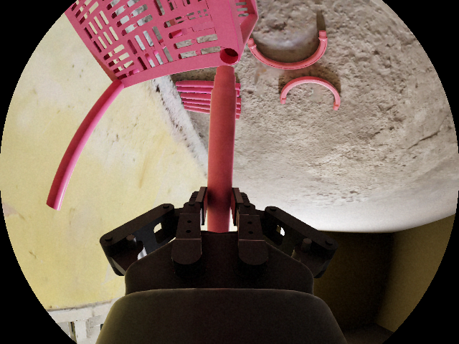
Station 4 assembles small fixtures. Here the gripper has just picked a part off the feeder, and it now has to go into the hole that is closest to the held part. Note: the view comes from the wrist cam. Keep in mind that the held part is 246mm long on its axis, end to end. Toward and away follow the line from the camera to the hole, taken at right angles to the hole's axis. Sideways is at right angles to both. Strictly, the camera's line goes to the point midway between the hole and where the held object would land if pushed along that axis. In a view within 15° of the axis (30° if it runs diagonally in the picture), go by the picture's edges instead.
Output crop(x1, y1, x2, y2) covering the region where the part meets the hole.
crop(160, 20, 290, 150)
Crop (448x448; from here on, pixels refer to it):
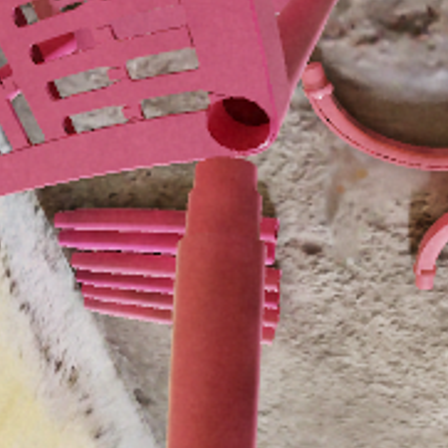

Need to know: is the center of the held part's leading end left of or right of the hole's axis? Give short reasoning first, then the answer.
Leading end at x=226, y=169, hole at x=238, y=124
Gap along the axis ≈ 30.8 mm
Pushed straight in, it lands at x=248, y=127
Its miss has a component of 10.6 px right
Scale that way ≈ 3.03 px/mm
Offset = 10.6 / 3.03 = 3.5 mm
Final answer: Right

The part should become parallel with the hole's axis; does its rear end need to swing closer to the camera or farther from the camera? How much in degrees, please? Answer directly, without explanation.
30 degrees closer

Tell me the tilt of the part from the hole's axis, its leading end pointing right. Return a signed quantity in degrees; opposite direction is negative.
-20

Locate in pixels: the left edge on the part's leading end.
x=195, y=165

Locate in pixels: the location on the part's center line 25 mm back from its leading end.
x=222, y=247

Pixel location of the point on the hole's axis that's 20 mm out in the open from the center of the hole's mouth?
x=223, y=150

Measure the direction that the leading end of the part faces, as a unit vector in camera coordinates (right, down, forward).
[0.05, -0.98, -0.20]

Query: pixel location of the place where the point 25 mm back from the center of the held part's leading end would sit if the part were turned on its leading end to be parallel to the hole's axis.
x=204, y=215

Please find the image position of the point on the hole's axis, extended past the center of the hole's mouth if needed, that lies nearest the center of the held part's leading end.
x=214, y=166
